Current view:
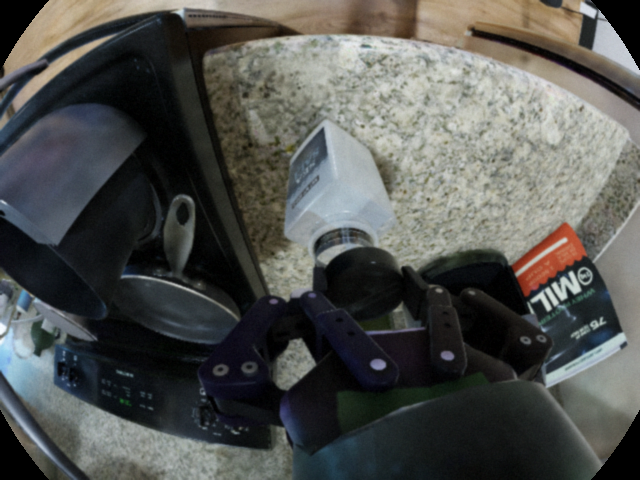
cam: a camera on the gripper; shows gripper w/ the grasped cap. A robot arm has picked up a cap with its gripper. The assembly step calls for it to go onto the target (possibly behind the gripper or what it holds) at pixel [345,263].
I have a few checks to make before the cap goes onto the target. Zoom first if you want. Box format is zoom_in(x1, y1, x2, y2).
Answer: zoom_in(280, 190, 430, 340)
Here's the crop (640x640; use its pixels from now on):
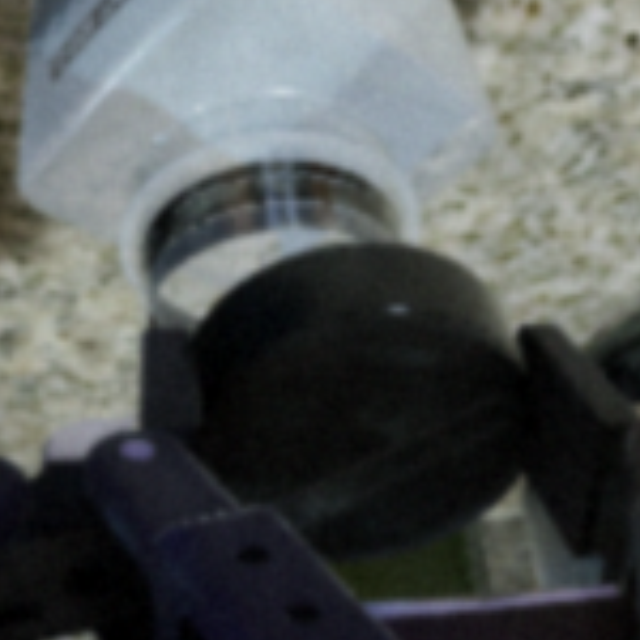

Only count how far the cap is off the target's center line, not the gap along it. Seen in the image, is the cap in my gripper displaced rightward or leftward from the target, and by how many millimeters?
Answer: Rightward, 10.1 mm

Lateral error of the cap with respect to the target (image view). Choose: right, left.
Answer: Right

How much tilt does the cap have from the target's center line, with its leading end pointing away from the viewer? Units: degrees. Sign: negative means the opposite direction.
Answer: 13.2

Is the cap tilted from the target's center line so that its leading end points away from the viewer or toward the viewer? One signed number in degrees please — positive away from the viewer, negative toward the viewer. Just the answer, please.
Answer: 13.2

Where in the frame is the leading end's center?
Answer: (349, 372)

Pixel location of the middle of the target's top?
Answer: (280, 314)

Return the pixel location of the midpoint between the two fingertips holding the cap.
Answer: (351, 376)

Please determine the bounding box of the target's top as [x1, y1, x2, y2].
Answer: [139, 221, 417, 389]

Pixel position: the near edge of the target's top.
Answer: (263, 224)

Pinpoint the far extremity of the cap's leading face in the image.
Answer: (361, 477)

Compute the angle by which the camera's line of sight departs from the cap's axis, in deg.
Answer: 44.9°

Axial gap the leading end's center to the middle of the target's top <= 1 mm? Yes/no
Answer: no

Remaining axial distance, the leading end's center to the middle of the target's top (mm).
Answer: 15.6 mm

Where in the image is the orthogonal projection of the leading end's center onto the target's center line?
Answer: (290, 389)

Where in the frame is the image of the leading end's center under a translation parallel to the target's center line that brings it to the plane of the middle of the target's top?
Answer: (336, 296)
